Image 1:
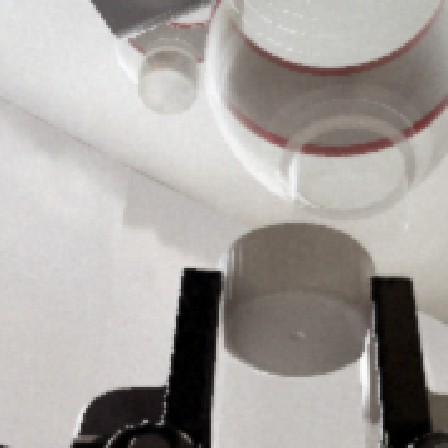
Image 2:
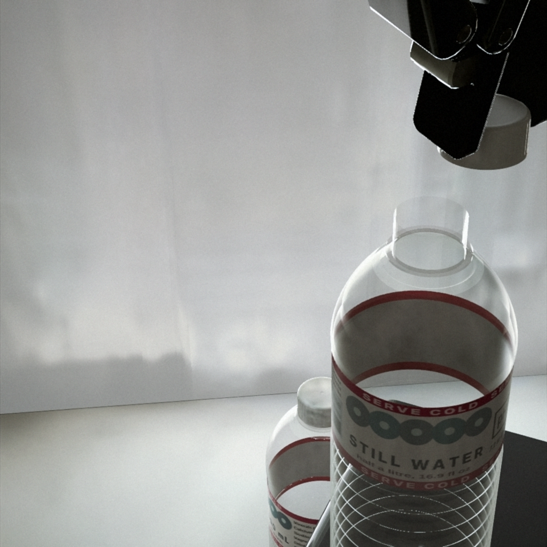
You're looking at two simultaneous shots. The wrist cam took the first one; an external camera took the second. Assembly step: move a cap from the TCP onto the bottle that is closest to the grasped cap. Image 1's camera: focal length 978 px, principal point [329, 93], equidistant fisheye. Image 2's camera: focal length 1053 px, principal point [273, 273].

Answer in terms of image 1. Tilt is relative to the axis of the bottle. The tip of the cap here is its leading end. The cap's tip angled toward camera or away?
toward

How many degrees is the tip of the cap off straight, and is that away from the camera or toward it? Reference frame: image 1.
2.5°, toward the camera

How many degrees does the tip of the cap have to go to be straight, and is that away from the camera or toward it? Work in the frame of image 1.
2.5°, away from the camera

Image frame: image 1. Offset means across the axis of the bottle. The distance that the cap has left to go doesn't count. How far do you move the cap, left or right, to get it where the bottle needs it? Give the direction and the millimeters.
10.7 mm right

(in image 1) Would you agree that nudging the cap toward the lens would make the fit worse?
Yes
